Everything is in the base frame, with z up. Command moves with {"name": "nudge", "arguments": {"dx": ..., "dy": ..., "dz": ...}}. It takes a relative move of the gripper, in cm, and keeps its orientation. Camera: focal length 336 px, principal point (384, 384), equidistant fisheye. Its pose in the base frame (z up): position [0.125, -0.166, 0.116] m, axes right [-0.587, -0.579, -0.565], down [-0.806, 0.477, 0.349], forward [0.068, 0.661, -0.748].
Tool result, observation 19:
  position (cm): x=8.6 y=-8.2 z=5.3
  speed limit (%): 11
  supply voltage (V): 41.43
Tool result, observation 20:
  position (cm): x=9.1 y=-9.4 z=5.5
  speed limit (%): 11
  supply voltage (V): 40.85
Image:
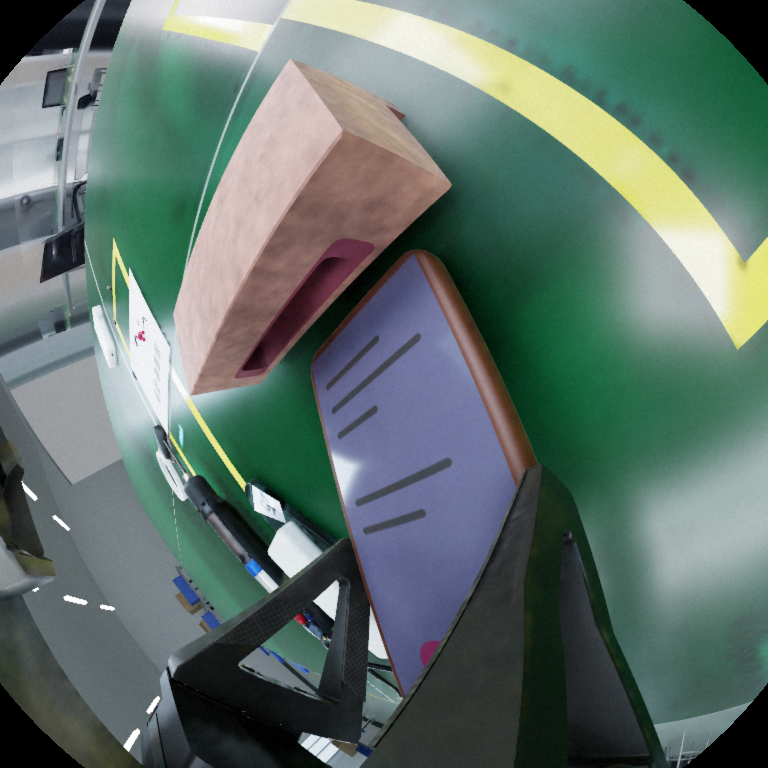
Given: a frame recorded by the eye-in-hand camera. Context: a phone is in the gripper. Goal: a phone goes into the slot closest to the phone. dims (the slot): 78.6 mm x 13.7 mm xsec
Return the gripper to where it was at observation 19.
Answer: {"name": "nudge", "arguments": {"dx": -0.5, "dy": 1.2, "dz": -0.2}}
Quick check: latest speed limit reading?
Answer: 11%
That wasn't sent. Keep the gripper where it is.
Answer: {"name": "nudge", "arguments": {"dx": 0.0, "dy": 0.0, "dz": 0.0}}
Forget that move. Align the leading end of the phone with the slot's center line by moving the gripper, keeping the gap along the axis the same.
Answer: {"name": "nudge", "arguments": {"dx": 0.6, "dy": 1.9, "dz": 1.9}}
